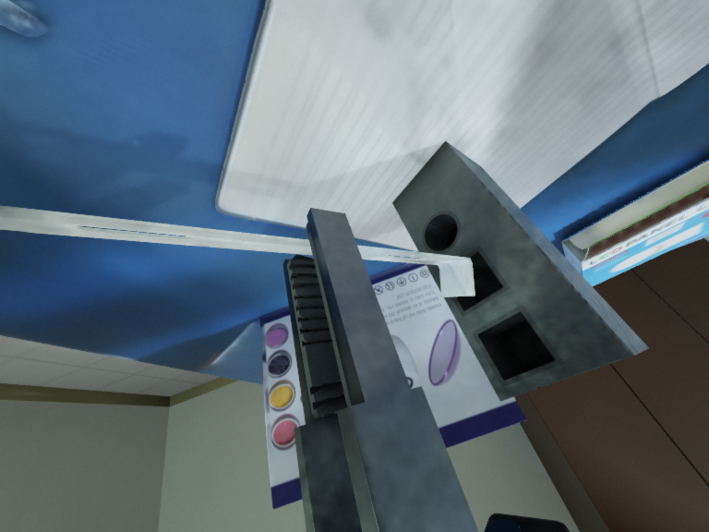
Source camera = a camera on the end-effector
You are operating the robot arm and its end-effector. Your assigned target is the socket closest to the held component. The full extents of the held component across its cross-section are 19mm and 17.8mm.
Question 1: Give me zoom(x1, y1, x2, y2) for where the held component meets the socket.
zoom(330, 150, 540, 360)
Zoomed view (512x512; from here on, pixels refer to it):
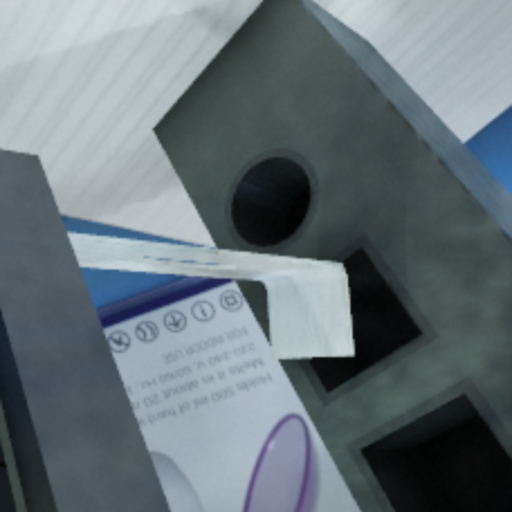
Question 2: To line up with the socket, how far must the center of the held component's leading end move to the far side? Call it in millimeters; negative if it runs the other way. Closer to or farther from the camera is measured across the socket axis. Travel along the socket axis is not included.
-1
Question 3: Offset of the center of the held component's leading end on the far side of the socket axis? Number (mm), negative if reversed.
1
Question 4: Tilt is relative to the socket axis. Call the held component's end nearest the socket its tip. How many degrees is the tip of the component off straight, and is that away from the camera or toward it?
5.8°, toward the camera
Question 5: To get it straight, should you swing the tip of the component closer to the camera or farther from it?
farther
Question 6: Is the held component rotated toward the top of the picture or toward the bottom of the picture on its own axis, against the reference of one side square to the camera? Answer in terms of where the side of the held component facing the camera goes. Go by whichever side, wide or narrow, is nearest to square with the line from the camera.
Up
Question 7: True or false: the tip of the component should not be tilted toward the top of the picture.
True
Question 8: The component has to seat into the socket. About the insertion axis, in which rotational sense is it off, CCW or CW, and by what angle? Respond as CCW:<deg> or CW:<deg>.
CW:30.0
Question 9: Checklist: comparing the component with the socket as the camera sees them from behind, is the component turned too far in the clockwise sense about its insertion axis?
Yes
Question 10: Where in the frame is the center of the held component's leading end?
[308, 313]
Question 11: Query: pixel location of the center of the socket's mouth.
[344, 320]
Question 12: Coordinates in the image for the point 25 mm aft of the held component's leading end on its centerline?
[219, 309]
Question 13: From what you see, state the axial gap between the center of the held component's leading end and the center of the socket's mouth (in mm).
13 mm
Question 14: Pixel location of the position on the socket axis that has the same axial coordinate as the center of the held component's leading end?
[311, 314]
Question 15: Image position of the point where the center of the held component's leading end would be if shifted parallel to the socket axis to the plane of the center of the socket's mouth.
[341, 319]
